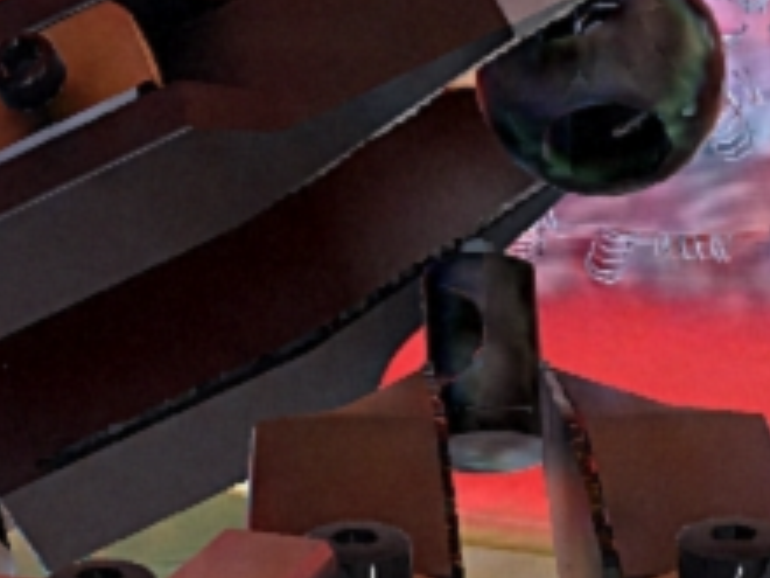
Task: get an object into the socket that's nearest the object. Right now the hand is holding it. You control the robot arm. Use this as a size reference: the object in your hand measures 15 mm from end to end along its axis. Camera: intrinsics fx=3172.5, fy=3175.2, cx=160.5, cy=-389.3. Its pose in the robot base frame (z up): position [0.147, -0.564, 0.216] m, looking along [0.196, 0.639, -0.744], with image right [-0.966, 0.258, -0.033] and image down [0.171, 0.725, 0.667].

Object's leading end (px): [476, 245]
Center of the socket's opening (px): [607, 144]
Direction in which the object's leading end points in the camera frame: [0.00, -0.84, 0.55]
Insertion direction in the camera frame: [0.03, -0.67, 0.74]
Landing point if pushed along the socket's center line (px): [475, 223]
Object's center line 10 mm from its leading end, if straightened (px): [482, 361]

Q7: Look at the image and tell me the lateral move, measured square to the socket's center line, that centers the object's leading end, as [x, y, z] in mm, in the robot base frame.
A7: [-10.8, -6.9, 0.0]

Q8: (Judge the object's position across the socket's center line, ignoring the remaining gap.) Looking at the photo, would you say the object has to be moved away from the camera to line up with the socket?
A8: No

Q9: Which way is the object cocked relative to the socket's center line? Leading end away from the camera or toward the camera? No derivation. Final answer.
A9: Toward

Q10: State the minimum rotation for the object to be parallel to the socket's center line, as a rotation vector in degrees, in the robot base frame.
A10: [15, -2, 0]

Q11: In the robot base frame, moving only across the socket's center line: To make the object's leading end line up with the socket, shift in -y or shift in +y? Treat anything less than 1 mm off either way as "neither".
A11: -y

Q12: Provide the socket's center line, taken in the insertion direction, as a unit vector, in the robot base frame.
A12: [0.00, 0.00, -1.00]
